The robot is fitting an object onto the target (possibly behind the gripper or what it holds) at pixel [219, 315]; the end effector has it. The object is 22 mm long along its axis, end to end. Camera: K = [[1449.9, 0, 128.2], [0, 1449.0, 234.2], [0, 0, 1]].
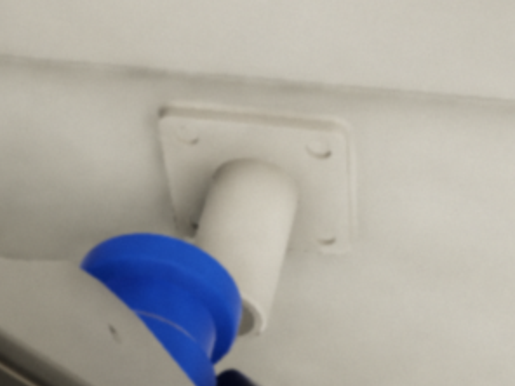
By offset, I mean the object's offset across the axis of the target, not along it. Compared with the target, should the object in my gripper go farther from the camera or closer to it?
It should go farther from the camera.

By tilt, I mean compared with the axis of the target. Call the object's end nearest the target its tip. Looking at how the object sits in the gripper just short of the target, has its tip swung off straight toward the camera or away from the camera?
Its tip has swung 9.3° away from the camera.

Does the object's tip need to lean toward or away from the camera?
It needs to lean toward the camera.

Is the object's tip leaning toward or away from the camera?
It's leaning away from the camera.

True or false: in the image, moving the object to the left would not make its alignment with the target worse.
False
